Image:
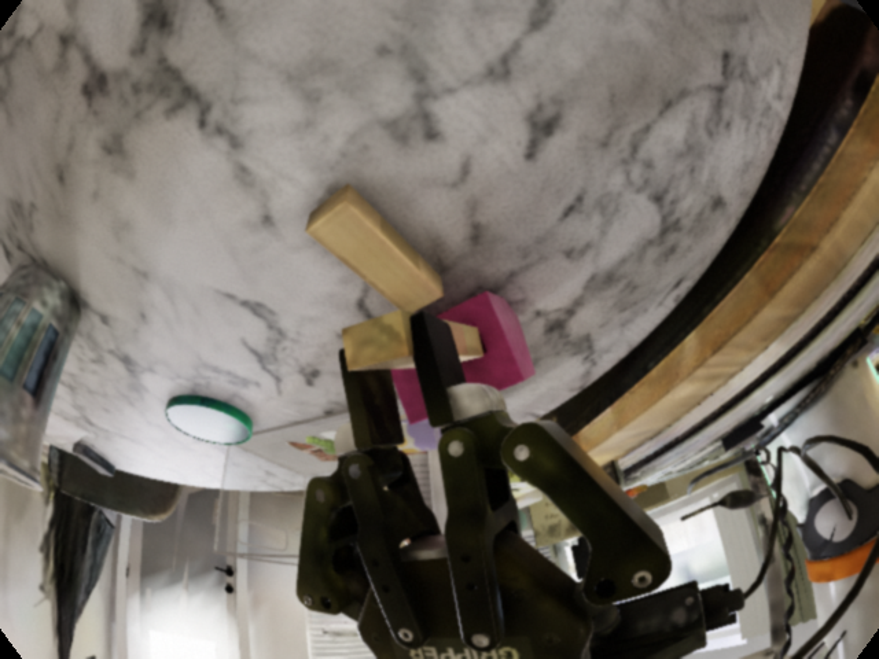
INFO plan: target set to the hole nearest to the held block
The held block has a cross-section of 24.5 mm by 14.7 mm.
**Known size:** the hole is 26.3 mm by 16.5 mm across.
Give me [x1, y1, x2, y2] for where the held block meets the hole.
[370, 260, 530, 420]
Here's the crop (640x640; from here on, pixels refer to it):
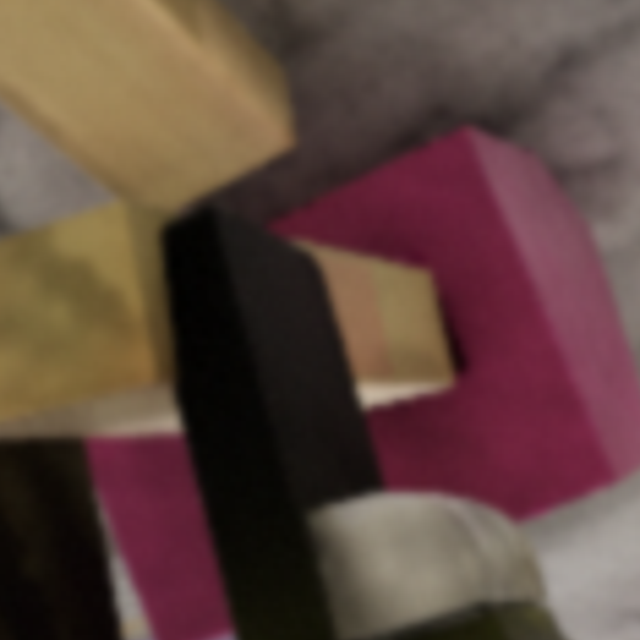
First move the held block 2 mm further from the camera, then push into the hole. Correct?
Not yet. Swing the held block's back end 3 degrees toward the bottom of the picture, pivoting on its leading end. Turn it 10 degrees anticlockwise, as seen from its back end. Then make that move, and push it straight in.
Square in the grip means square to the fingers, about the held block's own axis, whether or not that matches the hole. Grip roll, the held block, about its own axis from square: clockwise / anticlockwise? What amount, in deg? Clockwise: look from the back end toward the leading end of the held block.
7 degrees clockwise
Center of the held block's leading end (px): (354, 350)
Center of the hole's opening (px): (355, 349)
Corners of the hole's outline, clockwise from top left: (247, 331), (419, 248), (469, 368), (293, 445)
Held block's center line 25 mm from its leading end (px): (269, 345)
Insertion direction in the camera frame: [0.40, 0.02, 0.91]
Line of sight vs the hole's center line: 21 degrees
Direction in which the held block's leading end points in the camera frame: [0.42, 0.07, 0.91]
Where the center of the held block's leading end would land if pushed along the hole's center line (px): (367, 349)
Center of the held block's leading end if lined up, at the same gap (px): (342, 350)
